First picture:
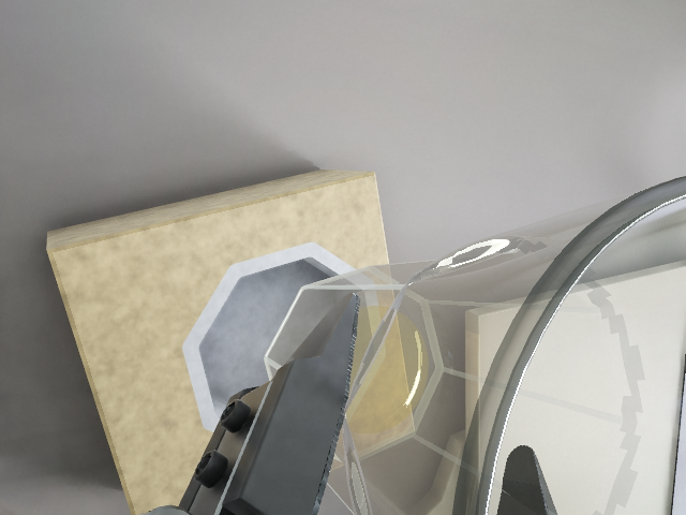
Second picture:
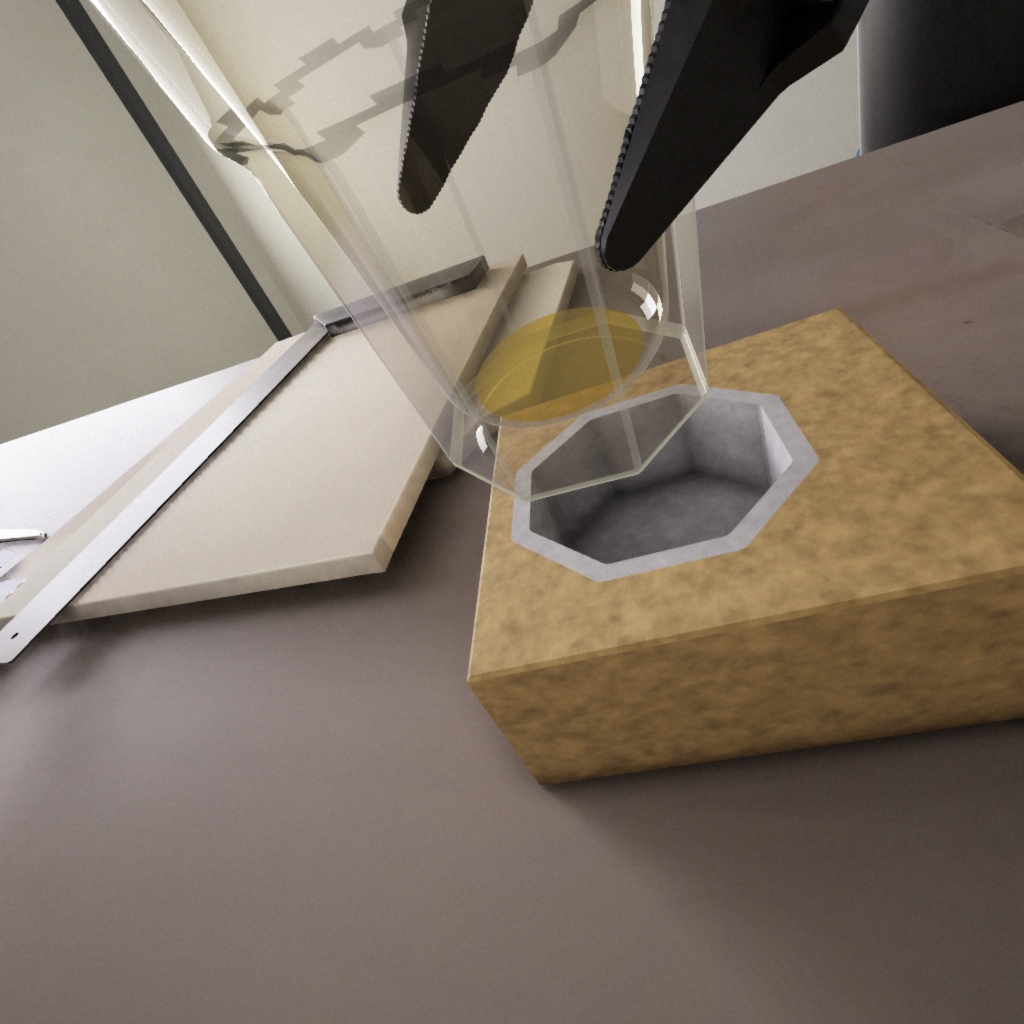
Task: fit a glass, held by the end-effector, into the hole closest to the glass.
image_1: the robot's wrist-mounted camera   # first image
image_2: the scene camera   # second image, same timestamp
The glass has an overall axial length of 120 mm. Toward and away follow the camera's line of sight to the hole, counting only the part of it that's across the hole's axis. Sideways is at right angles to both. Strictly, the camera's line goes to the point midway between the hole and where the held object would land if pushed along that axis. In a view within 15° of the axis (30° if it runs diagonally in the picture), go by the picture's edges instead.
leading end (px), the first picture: (356, 362)
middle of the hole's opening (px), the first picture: (293, 350)
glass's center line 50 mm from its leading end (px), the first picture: (442, 395)
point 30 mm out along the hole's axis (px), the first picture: (331, 380)
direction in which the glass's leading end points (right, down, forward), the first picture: [-0.40, 0.01, 0.92]
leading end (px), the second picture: (571, 401)
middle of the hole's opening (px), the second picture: (646, 466)
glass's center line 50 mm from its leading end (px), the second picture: (496, 192)
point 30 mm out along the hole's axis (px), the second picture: (615, 363)
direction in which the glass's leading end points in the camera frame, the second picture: [0.34, 0.62, 0.71]
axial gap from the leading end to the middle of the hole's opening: 23.7 mm
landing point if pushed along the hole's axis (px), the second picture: (598, 477)
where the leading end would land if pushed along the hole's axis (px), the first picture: (325, 342)

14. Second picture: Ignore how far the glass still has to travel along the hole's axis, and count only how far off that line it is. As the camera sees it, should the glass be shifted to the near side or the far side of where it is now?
the near side

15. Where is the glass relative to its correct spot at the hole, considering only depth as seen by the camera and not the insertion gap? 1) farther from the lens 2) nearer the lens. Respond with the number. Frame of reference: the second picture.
1

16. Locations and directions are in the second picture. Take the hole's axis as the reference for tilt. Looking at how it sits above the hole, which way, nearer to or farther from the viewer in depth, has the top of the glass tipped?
Toward the viewer

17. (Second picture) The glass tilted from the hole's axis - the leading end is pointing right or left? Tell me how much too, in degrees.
left, 1°

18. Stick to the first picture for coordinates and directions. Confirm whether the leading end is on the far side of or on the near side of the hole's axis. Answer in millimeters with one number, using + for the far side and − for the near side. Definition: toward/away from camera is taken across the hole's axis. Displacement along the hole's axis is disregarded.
8.6

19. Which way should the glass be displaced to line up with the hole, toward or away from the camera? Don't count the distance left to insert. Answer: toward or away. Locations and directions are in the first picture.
toward
